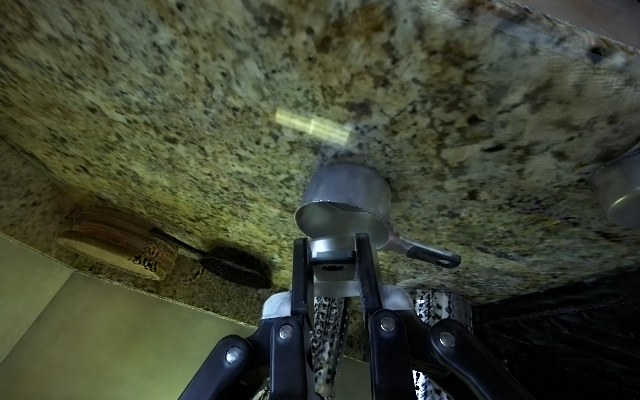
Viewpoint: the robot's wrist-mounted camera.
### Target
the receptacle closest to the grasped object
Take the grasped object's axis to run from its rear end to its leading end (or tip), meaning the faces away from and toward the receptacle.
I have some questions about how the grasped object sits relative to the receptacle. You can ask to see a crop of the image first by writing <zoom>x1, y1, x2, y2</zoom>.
<zoom>230, 160, 410, 340</zoom>
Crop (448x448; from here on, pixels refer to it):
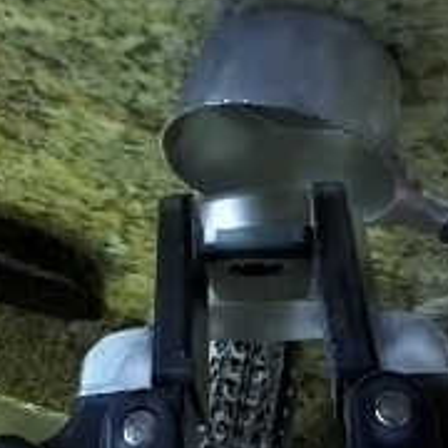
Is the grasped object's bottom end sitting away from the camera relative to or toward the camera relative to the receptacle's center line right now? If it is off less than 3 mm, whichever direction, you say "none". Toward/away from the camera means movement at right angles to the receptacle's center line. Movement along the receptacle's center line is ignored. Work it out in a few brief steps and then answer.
Leading end at (266, 218), receptacle at (275, 173)
Gap along the axis ≈ 18.2 mm
Pushed straight in, it lands at (277, 172)
Its miss has a component of 1.4 px toward the camera
Scale that way ≈ 1.31 px/mm
Offset = 1.4 / 1.31 = 1.1 mm
=> none
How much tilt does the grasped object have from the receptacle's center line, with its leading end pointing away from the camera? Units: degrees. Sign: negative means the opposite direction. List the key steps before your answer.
If it were straight, the grasped object would be seen about 66° from end-on
It's seen about 72° from end-on
Its rear end leans 72 - 66 = 6° away from the camera, so its leading end points toward the camera
=> -6
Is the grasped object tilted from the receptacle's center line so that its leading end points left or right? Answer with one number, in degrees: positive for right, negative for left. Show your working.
Leading end at (266, 218)
30 mm back along its center line: (270, 309)
If it were straight, that would be at (245, 304)
The difference has a component of 25.7 px right
At about 3.17 px/mm, that's 25.7 / 3.17 = 8.1 mm
Its rear end leans asin(8.1 / 30) = 16° that way, so its leading end points left
=> -16
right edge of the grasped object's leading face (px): (359, 217)
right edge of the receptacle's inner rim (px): (392, 203)
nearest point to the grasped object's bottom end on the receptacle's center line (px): (264, 219)
